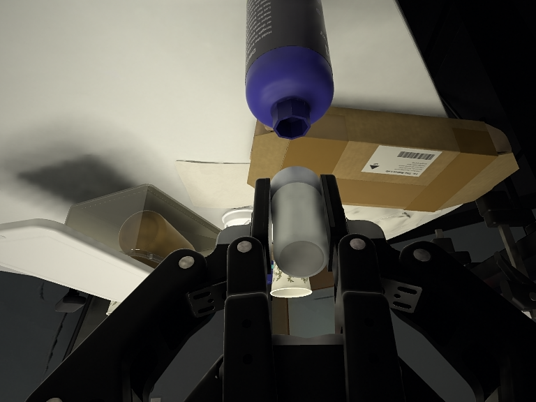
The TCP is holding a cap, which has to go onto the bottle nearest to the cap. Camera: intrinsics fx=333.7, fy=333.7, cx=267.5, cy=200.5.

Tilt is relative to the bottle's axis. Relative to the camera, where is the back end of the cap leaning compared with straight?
Toward the camera
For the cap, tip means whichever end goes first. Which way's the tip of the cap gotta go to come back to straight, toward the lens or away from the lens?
Toward
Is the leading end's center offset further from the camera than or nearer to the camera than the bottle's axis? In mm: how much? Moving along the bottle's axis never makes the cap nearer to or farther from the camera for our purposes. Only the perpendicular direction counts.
nearer, 0.8 mm
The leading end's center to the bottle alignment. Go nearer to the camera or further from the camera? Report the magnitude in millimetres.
further, 0.8 mm
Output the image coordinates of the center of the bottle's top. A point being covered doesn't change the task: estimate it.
x=291, y=128
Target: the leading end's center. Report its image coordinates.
x=295, y=190
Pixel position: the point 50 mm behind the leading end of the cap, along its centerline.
x=301, y=256
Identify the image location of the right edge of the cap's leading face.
x=322, y=188
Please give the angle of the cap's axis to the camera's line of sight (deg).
27°
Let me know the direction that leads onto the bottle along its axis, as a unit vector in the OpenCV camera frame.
[-0.02, -0.88, 0.47]
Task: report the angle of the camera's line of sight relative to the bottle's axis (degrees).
50°
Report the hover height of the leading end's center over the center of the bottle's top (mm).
38.0 mm
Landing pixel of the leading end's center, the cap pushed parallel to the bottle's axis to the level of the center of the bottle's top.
x=291, y=127
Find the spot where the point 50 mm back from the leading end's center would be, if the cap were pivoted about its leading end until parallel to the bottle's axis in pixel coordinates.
x=302, y=298
